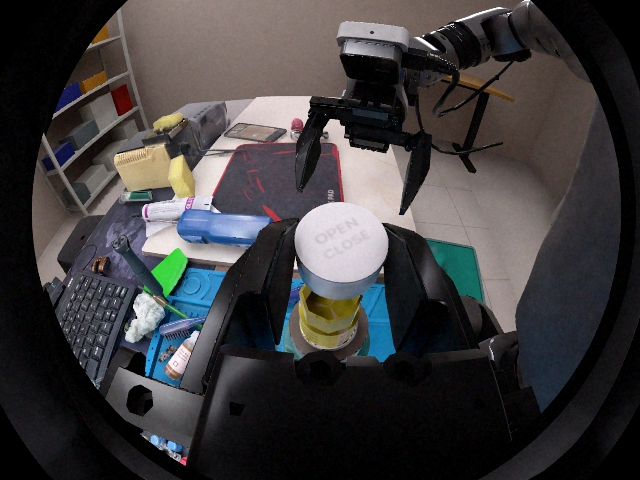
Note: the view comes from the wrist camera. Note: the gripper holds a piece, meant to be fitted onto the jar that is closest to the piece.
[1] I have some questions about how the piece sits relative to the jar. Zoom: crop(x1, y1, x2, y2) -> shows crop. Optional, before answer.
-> crop(280, 190, 440, 350)
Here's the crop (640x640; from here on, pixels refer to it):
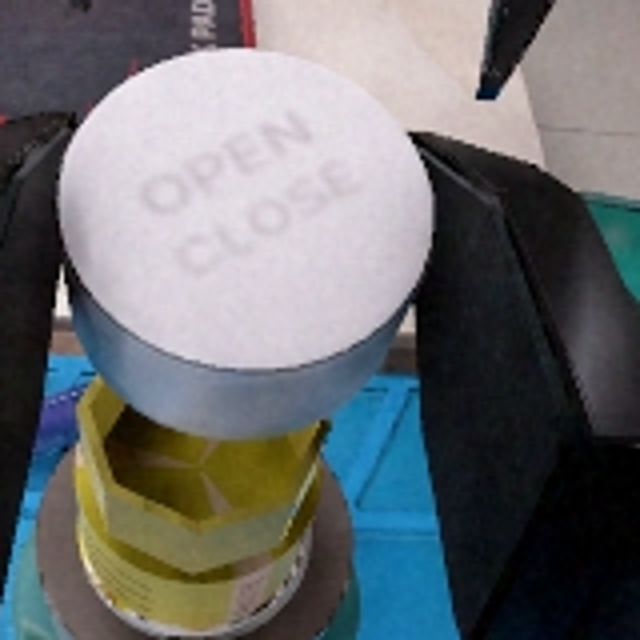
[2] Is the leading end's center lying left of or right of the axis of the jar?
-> right
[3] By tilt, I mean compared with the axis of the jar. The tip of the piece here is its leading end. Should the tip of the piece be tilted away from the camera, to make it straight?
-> No
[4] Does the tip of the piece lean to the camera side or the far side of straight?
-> It leans to the far side, by 9°.
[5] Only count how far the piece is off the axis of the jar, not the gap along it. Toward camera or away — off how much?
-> 4.2 mm away from the camera.
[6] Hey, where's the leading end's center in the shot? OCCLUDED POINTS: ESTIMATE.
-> [235, 281]
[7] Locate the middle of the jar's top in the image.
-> [204, 415]
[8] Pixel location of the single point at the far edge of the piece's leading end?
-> [249, 146]
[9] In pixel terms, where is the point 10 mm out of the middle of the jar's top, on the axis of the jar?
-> [209, 372]
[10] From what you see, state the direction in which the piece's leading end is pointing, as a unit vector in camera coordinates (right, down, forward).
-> [0.00, 0.53, 0.85]
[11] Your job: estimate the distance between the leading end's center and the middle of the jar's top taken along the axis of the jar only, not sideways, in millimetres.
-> 21.7
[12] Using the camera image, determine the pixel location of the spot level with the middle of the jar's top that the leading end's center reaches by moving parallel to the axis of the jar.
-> [221, 386]
